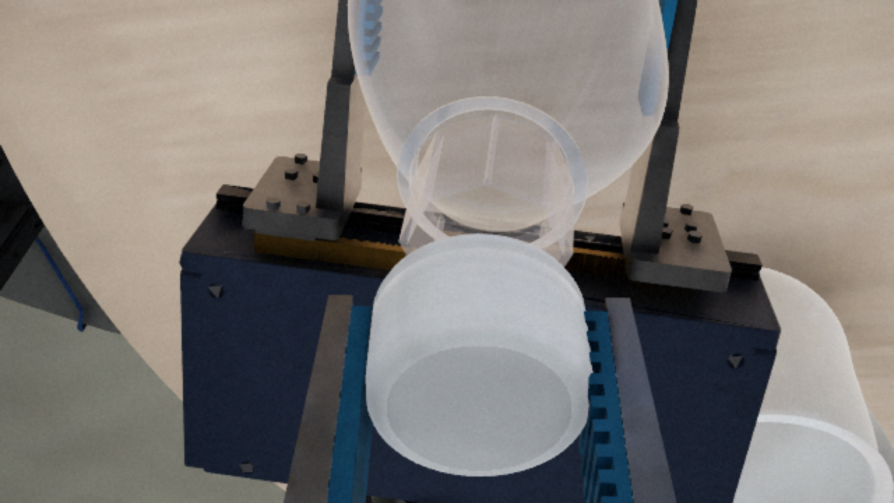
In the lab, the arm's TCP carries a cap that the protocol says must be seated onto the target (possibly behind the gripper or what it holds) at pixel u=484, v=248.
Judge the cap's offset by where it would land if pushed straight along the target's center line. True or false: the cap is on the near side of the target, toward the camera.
False

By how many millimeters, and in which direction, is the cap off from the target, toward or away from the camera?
6 mm away from the camera

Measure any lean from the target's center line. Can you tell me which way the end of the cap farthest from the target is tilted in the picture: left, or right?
Right

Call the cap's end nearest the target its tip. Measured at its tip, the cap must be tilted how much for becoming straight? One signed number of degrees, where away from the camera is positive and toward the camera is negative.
-2°

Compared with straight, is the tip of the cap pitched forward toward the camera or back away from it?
The tip is pitched back away from the camera.

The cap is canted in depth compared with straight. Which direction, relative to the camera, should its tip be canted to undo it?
Toward the camera
